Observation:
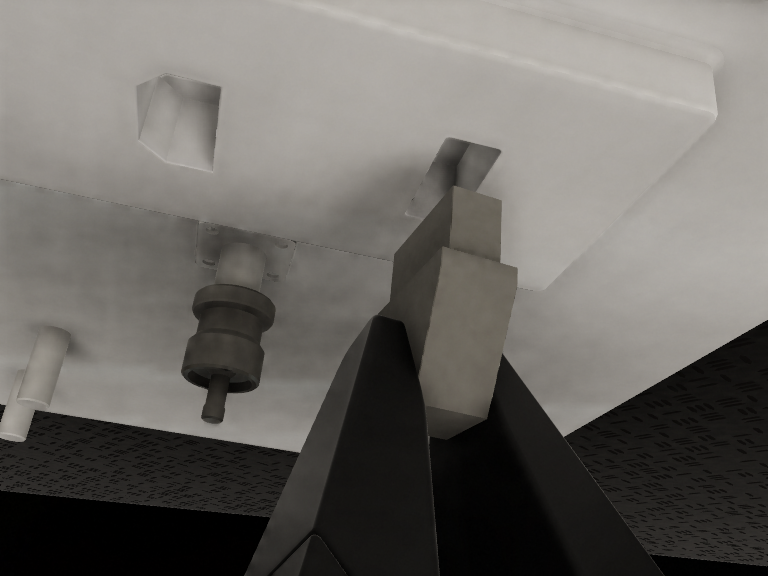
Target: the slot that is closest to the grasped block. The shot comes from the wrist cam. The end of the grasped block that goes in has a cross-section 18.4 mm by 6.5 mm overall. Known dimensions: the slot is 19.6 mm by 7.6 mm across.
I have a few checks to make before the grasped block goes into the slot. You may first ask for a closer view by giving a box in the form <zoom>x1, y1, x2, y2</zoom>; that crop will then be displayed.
<zoom>230, 50, 690, 510</zoom>
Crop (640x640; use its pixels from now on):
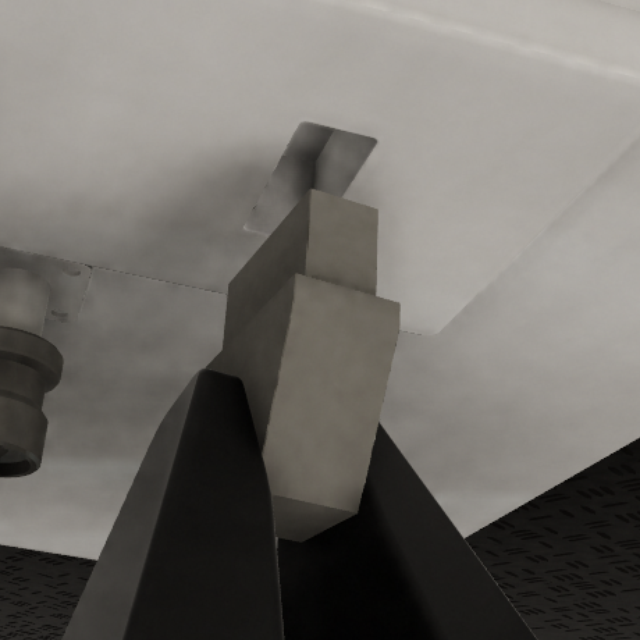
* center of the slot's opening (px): [305, 188]
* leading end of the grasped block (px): [298, 249]
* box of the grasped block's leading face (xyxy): [228, 188, 378, 301]
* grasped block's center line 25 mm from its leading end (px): [282, 508]
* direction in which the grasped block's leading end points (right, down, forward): [0.09, -0.88, 0.46]
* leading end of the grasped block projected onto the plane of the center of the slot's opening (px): [304, 167]

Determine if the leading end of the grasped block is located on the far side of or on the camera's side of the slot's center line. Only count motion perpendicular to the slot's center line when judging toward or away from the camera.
camera's side

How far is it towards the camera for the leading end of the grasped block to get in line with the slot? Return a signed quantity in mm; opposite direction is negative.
-3

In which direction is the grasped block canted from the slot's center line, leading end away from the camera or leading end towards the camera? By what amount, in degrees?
away, 1°

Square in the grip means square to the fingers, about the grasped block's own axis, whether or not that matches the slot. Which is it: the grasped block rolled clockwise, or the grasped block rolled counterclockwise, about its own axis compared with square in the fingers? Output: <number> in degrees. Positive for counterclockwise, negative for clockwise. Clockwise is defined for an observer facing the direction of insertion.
1

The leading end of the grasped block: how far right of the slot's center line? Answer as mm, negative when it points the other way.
0

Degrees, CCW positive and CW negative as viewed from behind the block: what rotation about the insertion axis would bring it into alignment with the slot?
7°

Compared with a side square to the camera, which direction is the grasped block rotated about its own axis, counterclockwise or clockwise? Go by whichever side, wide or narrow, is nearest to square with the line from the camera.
clockwise
